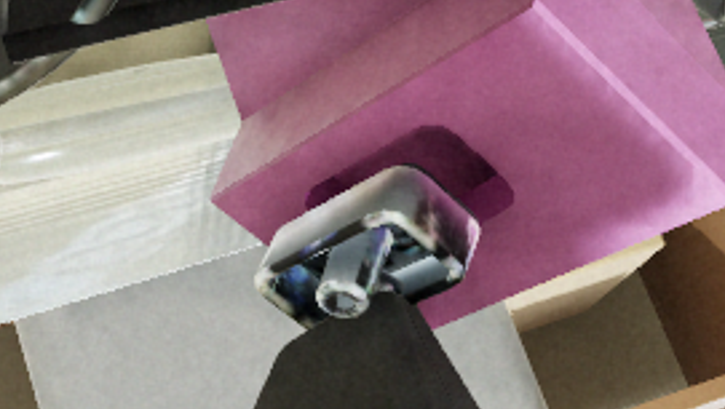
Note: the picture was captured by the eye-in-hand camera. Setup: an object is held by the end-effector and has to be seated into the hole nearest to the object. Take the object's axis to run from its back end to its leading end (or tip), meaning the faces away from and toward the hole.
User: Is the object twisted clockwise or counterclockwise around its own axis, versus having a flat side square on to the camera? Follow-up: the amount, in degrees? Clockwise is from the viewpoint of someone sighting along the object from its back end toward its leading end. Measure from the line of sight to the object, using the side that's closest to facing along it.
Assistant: 35.4° clockwise
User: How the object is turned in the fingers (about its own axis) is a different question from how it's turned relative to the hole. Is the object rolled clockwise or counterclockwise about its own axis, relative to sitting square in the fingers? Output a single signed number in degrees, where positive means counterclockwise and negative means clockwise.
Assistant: 0.2
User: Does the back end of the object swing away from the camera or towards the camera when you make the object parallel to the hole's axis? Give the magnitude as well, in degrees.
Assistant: 0.4° towards
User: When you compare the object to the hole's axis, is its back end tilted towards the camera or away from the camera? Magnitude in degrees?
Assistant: 0.4° away
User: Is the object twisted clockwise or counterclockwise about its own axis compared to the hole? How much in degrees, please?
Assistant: 1.1° clockwise
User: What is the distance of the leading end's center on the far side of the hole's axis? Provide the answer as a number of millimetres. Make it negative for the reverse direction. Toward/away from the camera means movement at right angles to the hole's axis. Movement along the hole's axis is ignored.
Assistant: -2.5
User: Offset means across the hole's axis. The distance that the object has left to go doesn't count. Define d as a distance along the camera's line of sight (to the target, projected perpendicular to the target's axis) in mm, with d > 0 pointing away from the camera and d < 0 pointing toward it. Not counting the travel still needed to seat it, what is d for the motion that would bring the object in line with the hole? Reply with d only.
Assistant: 2.5
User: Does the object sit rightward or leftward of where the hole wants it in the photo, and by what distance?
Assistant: Leftward, 2.2 mm
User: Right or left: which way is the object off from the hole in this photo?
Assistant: It's off to the left.
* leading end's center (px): x=375, y=226
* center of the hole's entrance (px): x=407, y=200
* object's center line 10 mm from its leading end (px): x=351, y=313
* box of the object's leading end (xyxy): [278, 160, 481, 283]
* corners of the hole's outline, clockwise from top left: x=291, y=199, x=436, y=116, x=531, y=201, x=382, y=272
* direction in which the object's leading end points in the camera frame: [0.22, -0.73, 0.65]
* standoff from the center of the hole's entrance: 6.3 mm
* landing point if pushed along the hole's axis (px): x=390, y=176
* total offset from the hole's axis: 3.3 mm
